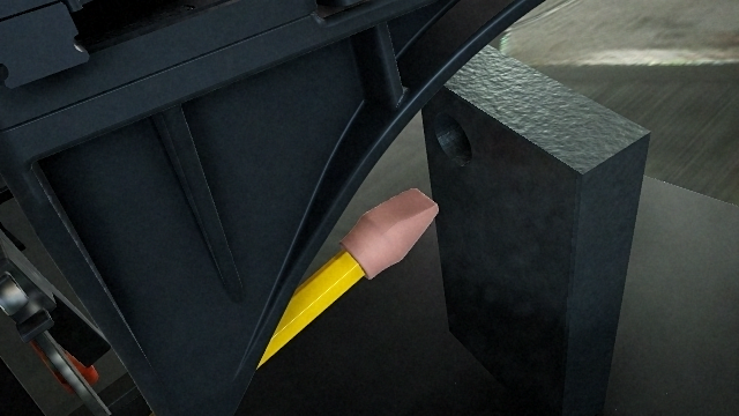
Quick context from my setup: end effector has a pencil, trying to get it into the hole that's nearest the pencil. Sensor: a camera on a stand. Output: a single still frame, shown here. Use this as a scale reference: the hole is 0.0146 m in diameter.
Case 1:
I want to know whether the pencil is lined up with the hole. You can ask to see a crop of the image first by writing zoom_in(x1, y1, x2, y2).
zoom_in(190, 0, 580, 390)
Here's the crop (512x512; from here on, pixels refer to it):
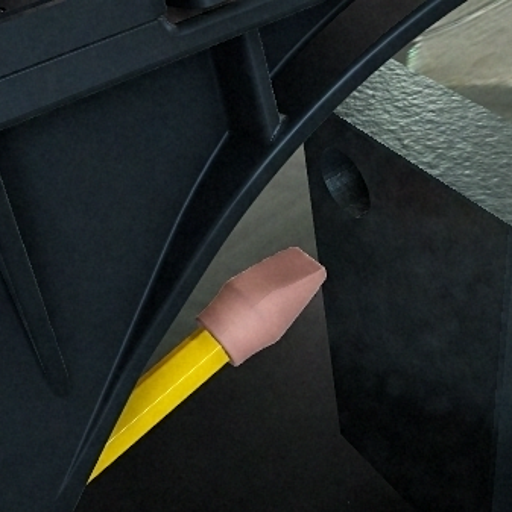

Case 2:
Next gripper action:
Tilt the pencil's back end 10.3° up in the image and 6.7° closer to the camera, pivoting on its leading end. Shift the pencil 9.1 mm up in the image and 0.7 mm farther from the camera. Then push it straight in.
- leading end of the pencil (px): [312, 259]
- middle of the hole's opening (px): [344, 183]
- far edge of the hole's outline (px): [330, 192]
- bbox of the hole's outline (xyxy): [320, 147, 370, 218]
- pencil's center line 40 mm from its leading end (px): [141, 406]
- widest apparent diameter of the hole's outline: 79 px
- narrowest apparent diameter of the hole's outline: 36 px
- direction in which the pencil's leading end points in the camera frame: [0.75, -0.64, 0.19]

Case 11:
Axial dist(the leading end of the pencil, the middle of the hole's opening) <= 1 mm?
no
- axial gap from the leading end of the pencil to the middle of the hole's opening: 13.5 mm
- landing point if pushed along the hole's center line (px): [370, 224]
